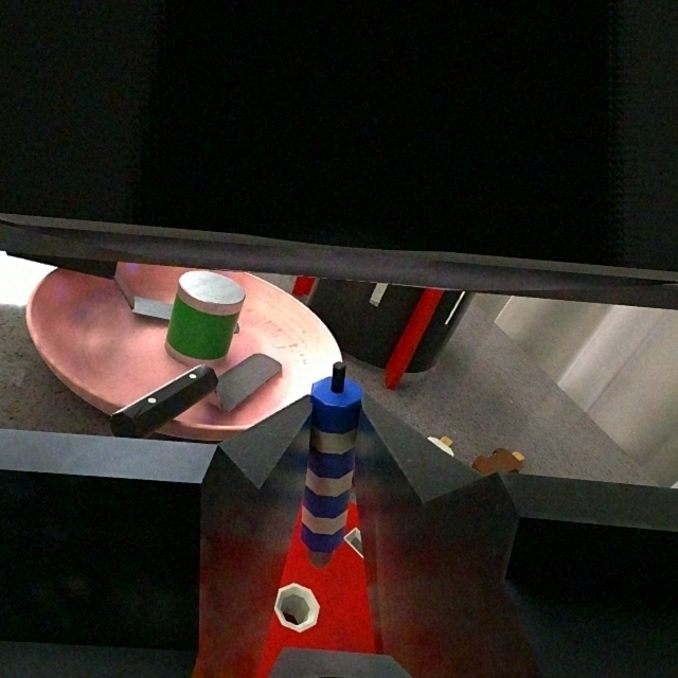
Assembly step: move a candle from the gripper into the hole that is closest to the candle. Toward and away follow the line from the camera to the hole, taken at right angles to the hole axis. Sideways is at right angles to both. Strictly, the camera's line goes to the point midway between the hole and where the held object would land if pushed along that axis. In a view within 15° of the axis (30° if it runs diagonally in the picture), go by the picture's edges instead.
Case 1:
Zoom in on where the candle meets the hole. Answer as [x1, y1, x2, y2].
[210, 488, 400, 678]
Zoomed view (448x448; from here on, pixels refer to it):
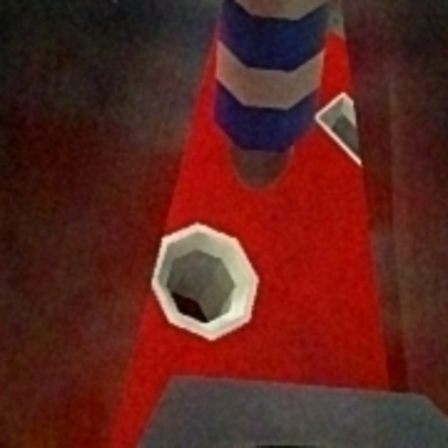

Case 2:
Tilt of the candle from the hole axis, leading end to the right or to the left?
Right

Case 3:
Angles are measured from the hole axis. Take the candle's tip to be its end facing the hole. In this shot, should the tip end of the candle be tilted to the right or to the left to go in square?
It should be tilted to the left.

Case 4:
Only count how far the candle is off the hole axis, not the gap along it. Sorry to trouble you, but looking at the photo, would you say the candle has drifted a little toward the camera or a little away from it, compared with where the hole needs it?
away

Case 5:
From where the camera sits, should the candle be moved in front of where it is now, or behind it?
in front

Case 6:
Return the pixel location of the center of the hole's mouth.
(205, 279)

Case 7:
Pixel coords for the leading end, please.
(258, 170)

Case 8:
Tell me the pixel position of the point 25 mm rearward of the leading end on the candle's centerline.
(272, 27)

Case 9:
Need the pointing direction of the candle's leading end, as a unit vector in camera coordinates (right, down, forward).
[-0.09, 0.87, 0.48]

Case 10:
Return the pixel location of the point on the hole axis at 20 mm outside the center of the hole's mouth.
(256, 189)

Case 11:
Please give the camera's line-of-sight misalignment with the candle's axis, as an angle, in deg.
36°

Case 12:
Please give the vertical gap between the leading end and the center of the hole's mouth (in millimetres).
20 mm

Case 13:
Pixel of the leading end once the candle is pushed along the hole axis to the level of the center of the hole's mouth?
(208, 259)

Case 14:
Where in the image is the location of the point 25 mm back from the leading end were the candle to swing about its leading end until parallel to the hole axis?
(331, 39)
